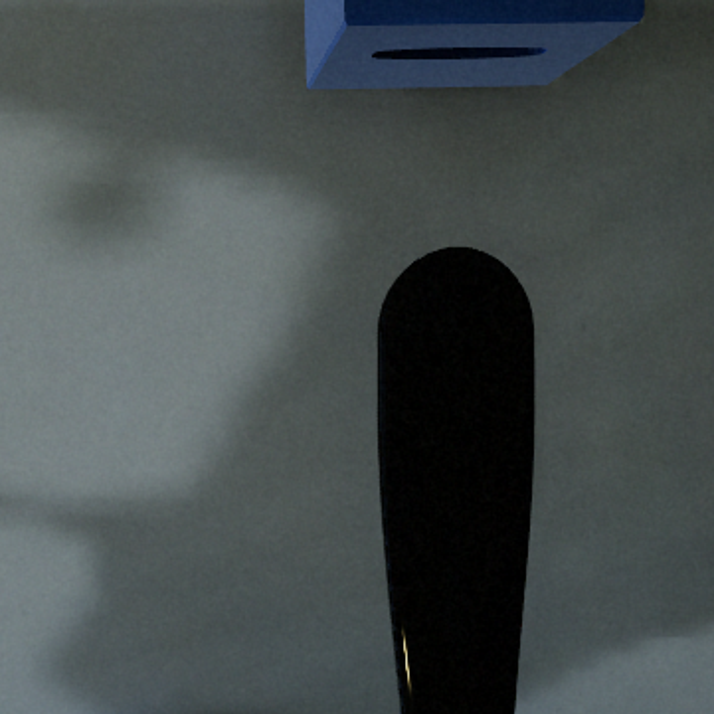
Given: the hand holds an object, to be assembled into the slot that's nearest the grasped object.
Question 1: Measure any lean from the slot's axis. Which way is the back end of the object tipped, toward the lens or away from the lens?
Toward the lens

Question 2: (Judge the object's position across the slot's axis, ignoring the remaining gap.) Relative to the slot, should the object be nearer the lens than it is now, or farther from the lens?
Farther

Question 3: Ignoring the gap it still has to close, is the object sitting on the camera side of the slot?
Yes
